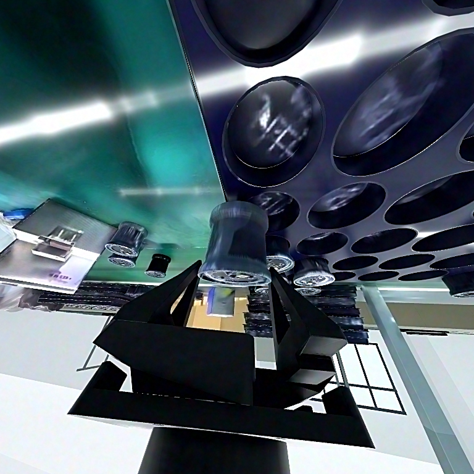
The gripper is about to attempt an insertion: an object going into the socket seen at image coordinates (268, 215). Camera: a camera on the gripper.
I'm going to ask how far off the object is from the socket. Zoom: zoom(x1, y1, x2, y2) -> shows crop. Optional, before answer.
zoom(140, 140, 350, 350)
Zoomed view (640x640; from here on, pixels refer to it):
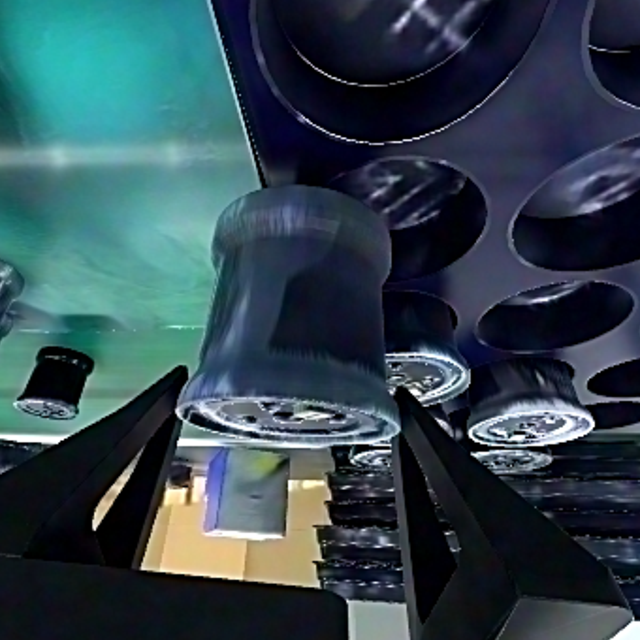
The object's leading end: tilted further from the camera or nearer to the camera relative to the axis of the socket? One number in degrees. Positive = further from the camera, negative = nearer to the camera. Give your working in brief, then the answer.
Leading end at [301, 244]
50 mm back along its center line: [292, 361]
If it were straight, that would be at [294, 355]
The difference has a component of 7.4 px further from the camera
At about 1.34 px/mm, that's 7.4 / 1.34 = 5.5 mm
Its rear end leans asin(5.5 / 50) = 6° that way, so its leading end points nearer to the camera
So: -6
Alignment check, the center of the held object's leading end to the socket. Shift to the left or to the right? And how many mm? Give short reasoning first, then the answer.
Leading end at [301, 244], socket at [391, 230]
Gap along the axis ≈ 8.3 mm
Pushed straight in, it lands at [302, 229]
Its miss has a component of 88.5 px to the left
Scale that way ≈ 2.43 px/mm
Offset = 88.5 / 2.43 = 36.4 mm
So: right, 36.4 mm
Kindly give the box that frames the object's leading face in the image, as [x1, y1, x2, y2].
[214, 183, 390, 287]
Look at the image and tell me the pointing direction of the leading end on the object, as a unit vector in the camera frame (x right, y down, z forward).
[0.07, -0.88, 0.47]
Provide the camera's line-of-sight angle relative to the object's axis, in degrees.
55°
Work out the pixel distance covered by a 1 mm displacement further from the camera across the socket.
1.7
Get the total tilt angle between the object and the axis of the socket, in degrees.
7°
